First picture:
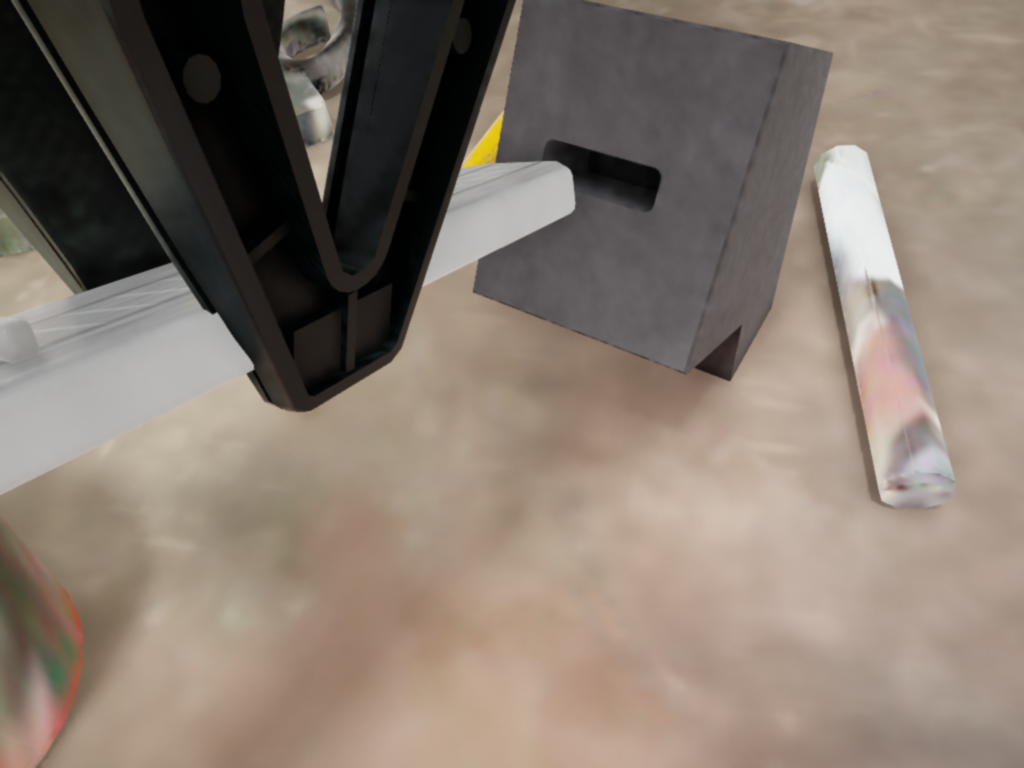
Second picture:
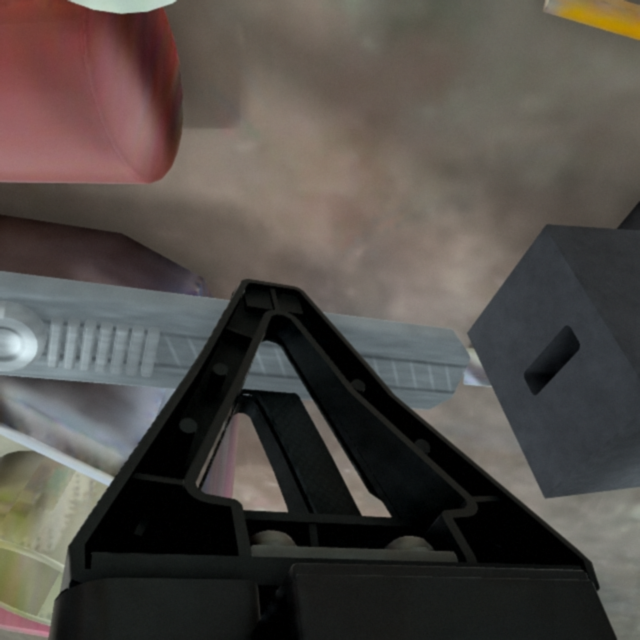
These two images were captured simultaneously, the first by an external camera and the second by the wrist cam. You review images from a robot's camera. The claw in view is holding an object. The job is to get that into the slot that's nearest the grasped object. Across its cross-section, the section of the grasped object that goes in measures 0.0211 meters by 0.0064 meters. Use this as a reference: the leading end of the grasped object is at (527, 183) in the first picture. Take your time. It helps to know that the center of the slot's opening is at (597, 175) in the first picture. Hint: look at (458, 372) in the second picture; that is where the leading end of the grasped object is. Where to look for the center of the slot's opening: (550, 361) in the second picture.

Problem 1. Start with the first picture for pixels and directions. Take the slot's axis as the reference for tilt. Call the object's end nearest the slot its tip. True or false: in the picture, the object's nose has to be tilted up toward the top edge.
False
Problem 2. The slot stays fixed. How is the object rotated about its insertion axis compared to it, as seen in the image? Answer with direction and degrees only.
counterclockwise 17 degrees
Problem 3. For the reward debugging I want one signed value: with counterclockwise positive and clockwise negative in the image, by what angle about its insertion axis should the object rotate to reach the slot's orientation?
-17°
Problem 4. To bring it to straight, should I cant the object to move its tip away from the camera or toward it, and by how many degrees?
Tip away from the camera, 5°
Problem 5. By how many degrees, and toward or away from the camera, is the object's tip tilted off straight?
5 degrees, toward the camera.
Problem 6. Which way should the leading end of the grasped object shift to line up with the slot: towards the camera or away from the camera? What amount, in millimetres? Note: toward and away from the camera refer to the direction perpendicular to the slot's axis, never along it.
1.8 mm away
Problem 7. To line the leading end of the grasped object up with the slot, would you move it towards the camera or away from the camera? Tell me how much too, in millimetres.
1.8 mm away
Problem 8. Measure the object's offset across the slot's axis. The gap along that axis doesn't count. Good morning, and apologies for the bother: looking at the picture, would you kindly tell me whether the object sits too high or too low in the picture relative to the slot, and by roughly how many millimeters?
Too high, by 0.9 mm
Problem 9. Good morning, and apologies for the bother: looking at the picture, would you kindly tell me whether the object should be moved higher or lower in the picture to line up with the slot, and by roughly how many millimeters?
Lower, by 0.9 mm
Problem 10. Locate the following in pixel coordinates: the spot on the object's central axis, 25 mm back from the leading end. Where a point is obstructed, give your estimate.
(415, 227)
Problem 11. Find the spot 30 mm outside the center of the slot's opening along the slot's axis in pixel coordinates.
(511, 193)
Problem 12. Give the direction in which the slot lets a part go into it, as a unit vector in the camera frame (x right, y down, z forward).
[0.50, -0.30, 0.81]
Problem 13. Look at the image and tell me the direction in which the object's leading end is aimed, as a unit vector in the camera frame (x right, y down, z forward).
[0.54, -0.40, 0.74]
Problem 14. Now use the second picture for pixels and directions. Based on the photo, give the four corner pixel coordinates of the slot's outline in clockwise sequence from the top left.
(567, 322), (581, 346), (534, 397), (522, 374)
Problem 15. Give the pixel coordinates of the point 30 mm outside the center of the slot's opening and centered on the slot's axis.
(451, 364)
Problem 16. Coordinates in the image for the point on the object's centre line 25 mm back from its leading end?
(363, 361)
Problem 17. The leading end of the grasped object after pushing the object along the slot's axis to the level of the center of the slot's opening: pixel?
(550, 369)
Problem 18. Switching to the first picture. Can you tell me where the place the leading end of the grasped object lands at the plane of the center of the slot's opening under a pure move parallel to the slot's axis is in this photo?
(606, 168)
